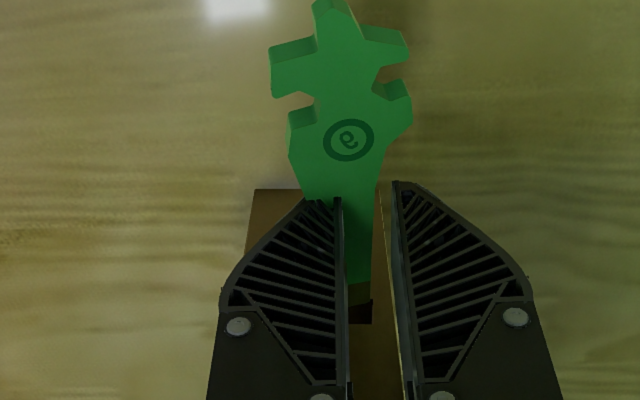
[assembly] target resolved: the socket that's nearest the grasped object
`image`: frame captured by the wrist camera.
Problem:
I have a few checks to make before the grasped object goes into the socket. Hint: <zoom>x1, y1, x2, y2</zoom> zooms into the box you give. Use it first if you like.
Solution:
<zoom>230, 150, 460, 380</zoom>
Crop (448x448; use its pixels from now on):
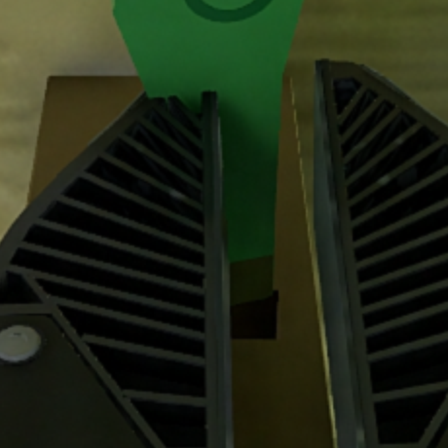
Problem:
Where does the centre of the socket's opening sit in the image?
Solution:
(219, 313)
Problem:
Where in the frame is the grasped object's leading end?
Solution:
(218, 291)
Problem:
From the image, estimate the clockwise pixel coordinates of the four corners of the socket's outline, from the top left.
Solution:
(160, 289), (278, 289), (282, 339), (158, 339)
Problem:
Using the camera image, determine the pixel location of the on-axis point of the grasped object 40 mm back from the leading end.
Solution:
(216, 61)
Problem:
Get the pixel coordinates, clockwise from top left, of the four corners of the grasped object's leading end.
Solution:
(171, 277), (258, 267), (267, 305), (178, 316)
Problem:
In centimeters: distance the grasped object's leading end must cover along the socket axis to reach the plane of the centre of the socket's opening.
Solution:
0.4 cm
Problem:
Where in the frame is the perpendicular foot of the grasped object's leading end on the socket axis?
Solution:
(220, 288)
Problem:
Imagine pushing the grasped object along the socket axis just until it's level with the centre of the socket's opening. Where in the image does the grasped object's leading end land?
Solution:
(218, 316)
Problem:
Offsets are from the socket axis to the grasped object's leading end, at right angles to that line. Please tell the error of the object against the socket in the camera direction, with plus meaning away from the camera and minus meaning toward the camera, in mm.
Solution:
-1 mm
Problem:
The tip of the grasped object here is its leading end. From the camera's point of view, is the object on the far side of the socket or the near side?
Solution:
The near side
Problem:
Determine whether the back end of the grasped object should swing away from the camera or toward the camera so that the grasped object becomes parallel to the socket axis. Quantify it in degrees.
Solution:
Away, 10°
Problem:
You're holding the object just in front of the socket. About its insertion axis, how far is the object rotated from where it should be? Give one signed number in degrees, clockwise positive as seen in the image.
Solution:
-8°
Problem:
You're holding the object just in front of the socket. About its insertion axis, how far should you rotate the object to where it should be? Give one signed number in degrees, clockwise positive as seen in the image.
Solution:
+8°
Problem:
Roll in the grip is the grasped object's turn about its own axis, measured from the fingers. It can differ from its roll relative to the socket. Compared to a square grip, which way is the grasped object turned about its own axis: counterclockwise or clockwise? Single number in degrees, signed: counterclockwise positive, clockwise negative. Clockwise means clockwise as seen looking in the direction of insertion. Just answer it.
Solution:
8
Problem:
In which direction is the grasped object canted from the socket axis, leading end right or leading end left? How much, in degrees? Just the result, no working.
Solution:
Right, 1°
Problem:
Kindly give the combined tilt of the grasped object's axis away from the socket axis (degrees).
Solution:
10°
